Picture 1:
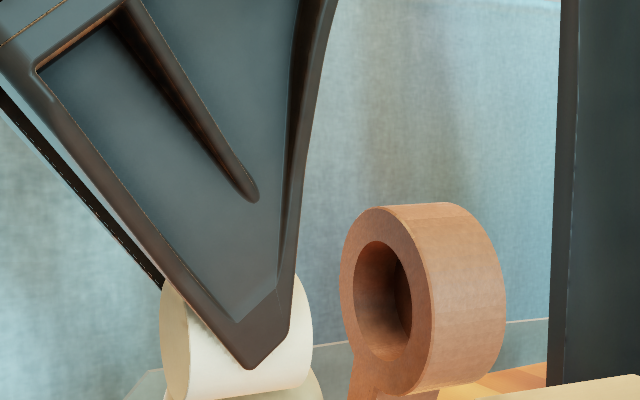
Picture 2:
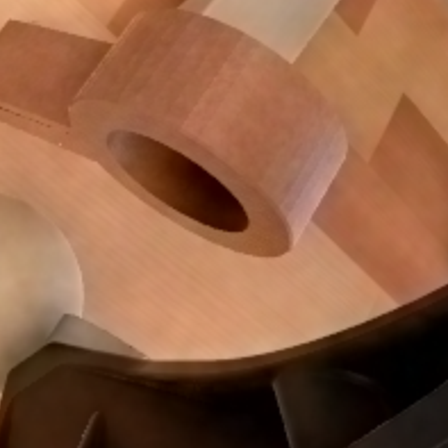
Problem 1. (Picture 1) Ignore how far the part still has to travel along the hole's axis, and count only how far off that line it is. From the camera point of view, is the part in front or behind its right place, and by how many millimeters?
In front, 12.1 mm

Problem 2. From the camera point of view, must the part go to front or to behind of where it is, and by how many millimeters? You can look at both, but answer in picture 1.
To behind, 12.1 mm

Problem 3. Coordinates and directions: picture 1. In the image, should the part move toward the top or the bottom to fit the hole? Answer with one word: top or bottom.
top

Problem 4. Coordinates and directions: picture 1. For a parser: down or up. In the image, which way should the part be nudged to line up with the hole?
up

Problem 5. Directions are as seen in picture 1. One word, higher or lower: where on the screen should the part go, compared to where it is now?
higher
